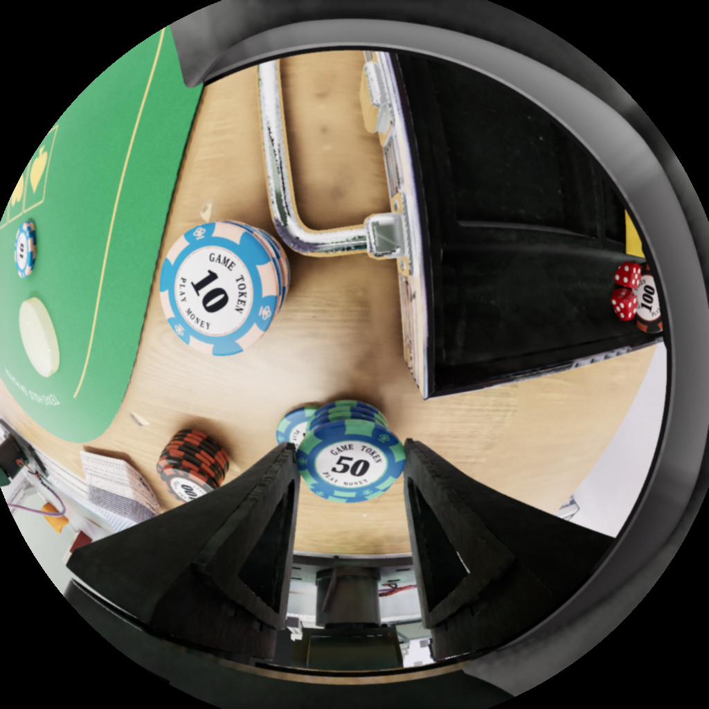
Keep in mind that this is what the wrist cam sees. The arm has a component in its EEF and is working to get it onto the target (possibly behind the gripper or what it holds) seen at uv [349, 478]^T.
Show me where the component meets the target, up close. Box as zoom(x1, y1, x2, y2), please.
zoom(230, 280, 480, 530)
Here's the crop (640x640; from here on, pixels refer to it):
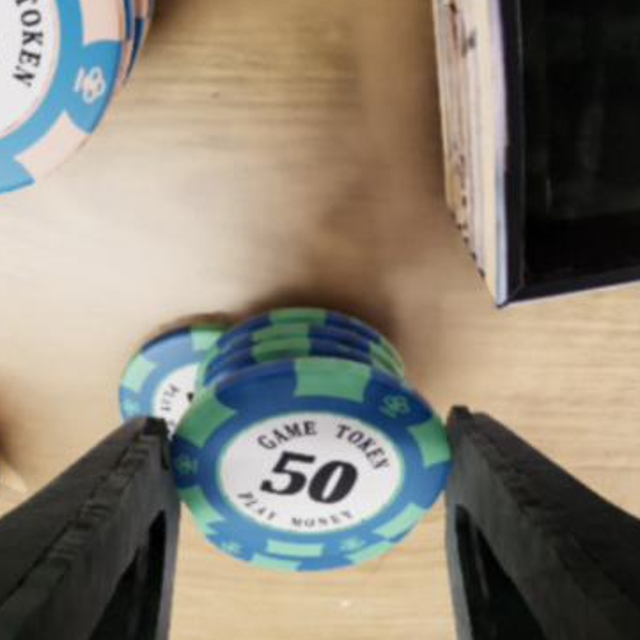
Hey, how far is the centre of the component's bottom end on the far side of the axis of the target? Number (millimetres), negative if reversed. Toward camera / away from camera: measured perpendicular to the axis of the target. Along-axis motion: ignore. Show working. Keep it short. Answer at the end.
Leading end at (310, 462), target at (307, 509)
Gap along the axis ≈ 4.3 mm
Pushed straight on, it lands at (309, 441)
Its miss has a component of 67.9 px closer to the camera
Scale that way ≈ 4.1 px/mm
Offset = 67.9 / 4.1 = 16.6 mm
Answer: -16.6
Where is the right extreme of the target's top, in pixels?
(428, 502)
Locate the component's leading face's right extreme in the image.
(447, 455)
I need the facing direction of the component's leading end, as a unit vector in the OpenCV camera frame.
[-0.03, -0.40, 0.92]
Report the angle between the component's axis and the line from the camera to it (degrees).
47°
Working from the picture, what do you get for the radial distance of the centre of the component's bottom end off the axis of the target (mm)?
16.6 mm
